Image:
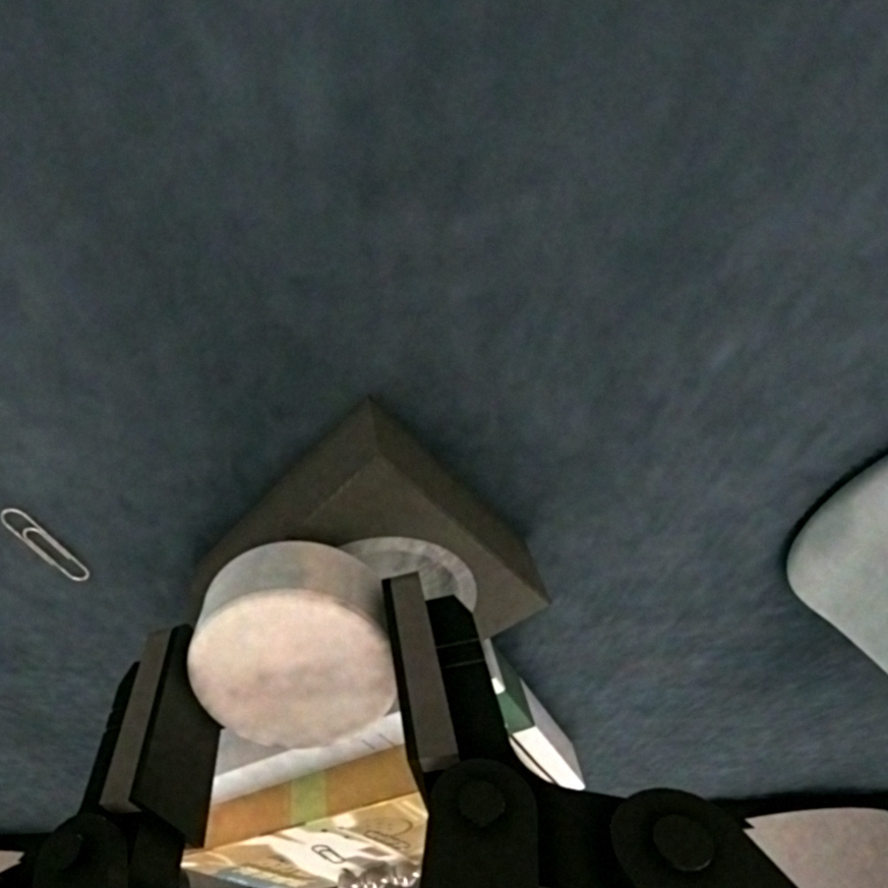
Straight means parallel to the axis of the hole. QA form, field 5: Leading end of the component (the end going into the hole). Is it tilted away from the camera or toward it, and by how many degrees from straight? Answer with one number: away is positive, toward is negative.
14°
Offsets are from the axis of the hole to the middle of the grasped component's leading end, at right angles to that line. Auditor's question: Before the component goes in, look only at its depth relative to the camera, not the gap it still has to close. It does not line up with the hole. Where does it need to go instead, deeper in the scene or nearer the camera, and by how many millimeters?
Deeper in the scene, 17 mm
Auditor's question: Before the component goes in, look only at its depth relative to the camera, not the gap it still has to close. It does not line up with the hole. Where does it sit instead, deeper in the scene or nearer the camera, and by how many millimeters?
Nearer the camera, 17 mm
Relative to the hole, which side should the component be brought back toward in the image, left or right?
Right
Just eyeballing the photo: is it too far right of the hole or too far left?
It's too far left.
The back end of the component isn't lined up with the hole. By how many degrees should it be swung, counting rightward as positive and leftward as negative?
+3°
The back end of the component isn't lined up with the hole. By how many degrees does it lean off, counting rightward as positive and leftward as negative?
-3°
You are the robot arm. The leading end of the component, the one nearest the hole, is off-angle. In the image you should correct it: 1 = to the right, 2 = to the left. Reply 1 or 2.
2
